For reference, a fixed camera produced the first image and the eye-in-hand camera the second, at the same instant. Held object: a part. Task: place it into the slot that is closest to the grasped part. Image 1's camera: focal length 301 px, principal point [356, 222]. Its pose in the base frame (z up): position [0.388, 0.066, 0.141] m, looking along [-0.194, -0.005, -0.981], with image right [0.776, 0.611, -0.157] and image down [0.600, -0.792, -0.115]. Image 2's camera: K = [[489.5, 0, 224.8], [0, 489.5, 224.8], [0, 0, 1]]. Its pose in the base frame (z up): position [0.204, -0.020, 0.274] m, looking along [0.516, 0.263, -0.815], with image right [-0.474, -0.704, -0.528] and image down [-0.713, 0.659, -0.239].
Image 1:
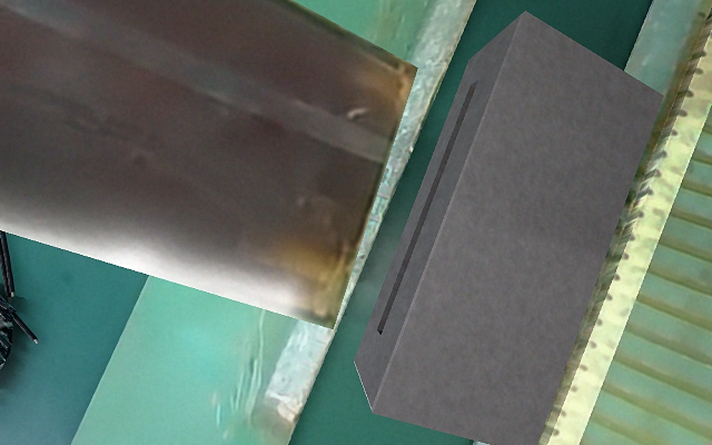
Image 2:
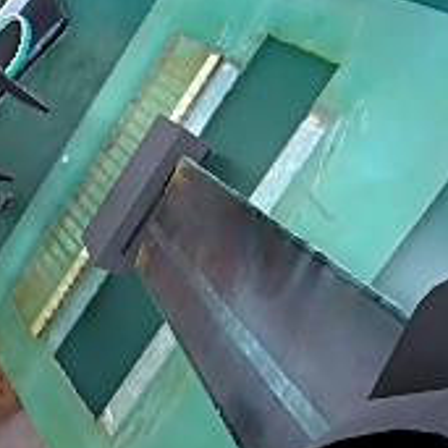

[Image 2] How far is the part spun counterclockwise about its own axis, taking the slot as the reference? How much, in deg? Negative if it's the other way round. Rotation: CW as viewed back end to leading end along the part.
9.9

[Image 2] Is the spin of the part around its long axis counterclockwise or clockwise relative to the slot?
Counterclockwise

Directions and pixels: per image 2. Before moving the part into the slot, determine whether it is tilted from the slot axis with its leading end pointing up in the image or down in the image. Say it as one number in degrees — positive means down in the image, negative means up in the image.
1.3

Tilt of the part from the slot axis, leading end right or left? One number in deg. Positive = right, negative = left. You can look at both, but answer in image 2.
1.2

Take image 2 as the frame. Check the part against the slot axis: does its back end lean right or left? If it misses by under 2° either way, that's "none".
none

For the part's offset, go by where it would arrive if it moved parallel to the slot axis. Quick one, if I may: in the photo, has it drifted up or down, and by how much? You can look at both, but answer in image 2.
Up, 2 mm

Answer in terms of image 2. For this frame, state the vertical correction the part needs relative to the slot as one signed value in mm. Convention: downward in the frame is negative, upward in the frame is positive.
-2 mm
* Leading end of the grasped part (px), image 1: [378, 188]
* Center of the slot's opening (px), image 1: [427, 205]
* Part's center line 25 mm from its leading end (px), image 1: [281, 147]
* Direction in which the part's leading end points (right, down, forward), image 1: [0.91, 0.35, 0.22]
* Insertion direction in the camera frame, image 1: [0.91, 0.36, 0.19]
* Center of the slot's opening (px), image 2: [152, 206]
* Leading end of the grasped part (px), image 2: [159, 212]
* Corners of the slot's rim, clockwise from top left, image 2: [182, 154], [187, 158], [123, 256], [118, 253]
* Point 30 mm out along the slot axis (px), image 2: [169, 224]
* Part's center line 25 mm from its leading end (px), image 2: [172, 227]
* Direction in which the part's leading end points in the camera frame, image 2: [-0.40, -0.35, 0.85]
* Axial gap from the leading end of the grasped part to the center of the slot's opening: 14 mm
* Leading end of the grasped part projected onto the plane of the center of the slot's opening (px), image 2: [151, 203]
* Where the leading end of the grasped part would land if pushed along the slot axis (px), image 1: [428, 209]

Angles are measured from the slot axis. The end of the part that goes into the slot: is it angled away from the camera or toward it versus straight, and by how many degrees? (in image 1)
Away from the camera, 1.7°

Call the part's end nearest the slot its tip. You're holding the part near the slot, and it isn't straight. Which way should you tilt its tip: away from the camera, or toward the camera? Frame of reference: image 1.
toward
